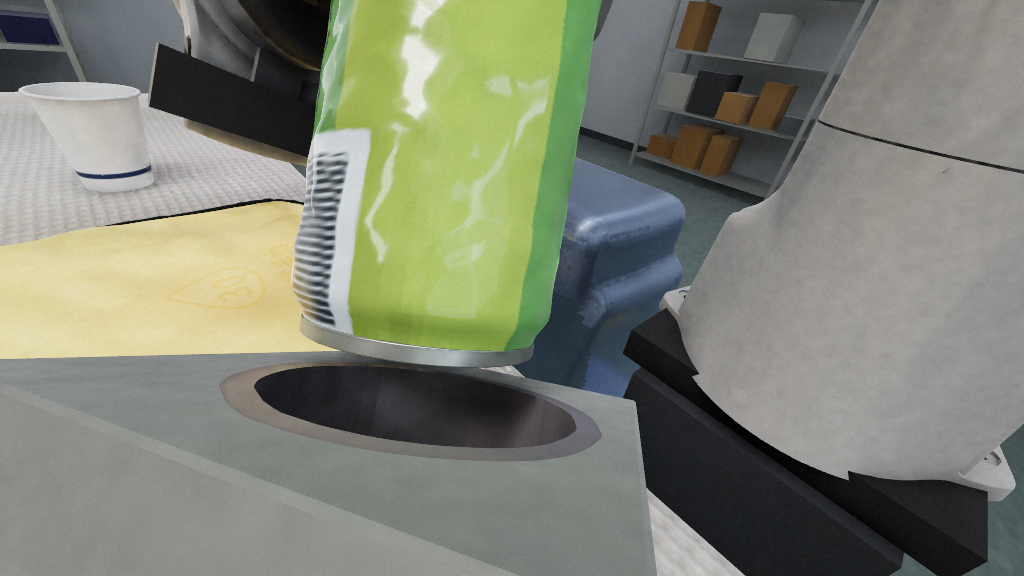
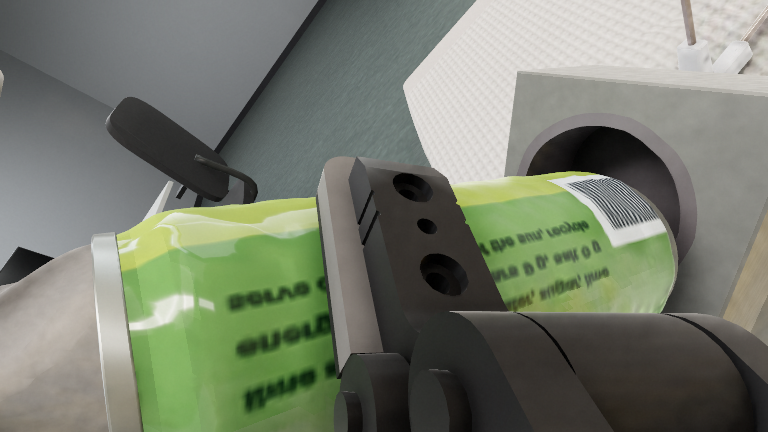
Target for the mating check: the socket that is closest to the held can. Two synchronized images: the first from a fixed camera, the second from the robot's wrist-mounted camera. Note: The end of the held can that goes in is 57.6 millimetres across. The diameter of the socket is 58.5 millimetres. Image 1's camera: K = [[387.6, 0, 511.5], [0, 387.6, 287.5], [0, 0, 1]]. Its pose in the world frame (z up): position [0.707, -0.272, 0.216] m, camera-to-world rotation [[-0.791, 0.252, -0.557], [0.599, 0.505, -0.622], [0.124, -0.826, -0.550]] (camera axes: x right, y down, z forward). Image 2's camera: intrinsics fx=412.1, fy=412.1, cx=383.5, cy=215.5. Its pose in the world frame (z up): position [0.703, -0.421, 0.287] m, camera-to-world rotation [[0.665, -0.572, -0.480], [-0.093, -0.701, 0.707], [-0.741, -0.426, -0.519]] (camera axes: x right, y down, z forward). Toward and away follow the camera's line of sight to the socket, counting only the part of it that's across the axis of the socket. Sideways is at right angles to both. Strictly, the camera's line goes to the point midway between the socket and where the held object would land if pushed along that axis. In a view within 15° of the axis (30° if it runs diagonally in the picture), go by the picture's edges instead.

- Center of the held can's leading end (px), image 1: [423, 337]
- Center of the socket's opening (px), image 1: [428, 395]
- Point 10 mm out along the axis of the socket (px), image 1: [438, 344]
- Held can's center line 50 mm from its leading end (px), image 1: [455, 125]
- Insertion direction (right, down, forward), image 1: [-0.16, 0.98, -0.09]
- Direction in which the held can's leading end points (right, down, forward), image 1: [-0.16, 0.99, 0.03]
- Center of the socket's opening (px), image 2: [589, 206]
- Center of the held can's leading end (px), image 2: [593, 251]
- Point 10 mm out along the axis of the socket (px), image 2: [573, 212]
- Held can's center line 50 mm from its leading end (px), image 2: [494, 280]
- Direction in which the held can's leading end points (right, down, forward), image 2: [0.83, -0.12, 0.54]
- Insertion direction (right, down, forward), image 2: [0.82, -0.23, 0.52]
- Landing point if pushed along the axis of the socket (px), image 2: [608, 244]
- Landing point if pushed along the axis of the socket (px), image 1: [415, 379]
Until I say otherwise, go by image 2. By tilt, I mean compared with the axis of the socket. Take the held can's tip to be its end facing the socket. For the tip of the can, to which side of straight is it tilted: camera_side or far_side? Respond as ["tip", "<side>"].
["tip", "far_side"]
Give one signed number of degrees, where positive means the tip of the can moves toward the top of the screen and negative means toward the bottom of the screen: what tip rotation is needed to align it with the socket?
6
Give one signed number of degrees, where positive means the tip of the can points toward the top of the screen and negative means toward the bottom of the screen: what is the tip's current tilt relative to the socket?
-6
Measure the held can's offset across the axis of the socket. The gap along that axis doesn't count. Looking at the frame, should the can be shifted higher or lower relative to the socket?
Higher
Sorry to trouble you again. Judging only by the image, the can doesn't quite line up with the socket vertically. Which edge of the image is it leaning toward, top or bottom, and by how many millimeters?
Bottom, 15.1 mm
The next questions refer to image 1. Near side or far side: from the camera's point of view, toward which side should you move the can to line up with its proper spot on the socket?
Near side
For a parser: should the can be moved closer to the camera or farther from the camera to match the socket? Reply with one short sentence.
It should be moved closer to the camera.
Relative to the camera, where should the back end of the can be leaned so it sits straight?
Away from the camera
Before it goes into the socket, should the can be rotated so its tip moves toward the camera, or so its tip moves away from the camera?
It should be rotated so its tip moves toward the camera.
